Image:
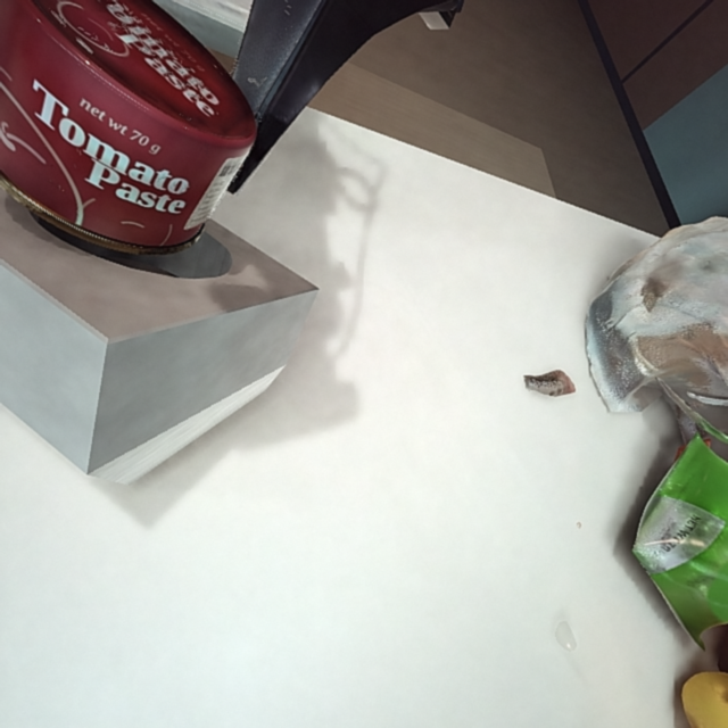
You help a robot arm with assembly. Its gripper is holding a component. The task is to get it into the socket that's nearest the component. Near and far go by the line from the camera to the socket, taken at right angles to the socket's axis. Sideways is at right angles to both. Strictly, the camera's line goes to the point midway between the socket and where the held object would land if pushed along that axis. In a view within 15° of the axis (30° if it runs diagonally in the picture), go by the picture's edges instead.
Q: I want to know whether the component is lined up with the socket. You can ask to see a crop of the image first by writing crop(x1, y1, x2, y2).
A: crop(0, 0, 400, 400)
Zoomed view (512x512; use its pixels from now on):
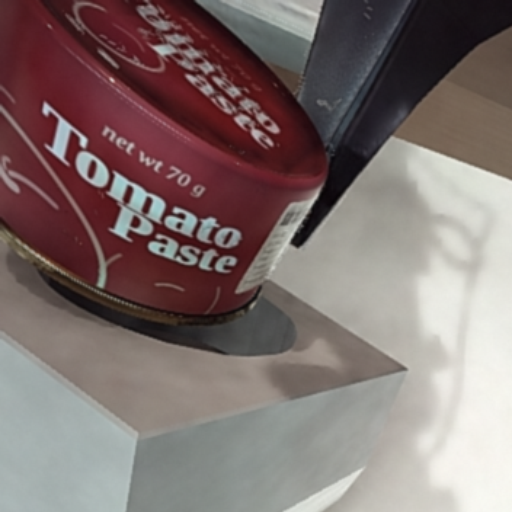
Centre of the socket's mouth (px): x=183, y=297
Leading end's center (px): x=136, y=228
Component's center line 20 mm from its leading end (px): x=166, y=151
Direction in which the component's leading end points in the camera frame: [-0.68, 0.49, 0.55]
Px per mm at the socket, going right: 4.7
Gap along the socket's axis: 14 mm
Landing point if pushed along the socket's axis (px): x=129, y=287
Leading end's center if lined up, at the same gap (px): x=193, y=243
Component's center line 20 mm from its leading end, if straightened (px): x=149, y=129
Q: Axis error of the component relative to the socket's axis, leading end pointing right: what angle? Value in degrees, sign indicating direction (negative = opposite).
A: -10.1
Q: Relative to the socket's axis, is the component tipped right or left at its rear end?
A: Right
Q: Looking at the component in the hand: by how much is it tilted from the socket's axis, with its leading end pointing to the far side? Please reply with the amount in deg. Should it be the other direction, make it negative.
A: 20.5
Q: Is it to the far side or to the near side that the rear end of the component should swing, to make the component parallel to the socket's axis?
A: Far side
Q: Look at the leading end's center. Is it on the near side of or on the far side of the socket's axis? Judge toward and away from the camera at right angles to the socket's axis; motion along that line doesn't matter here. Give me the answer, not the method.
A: Near side
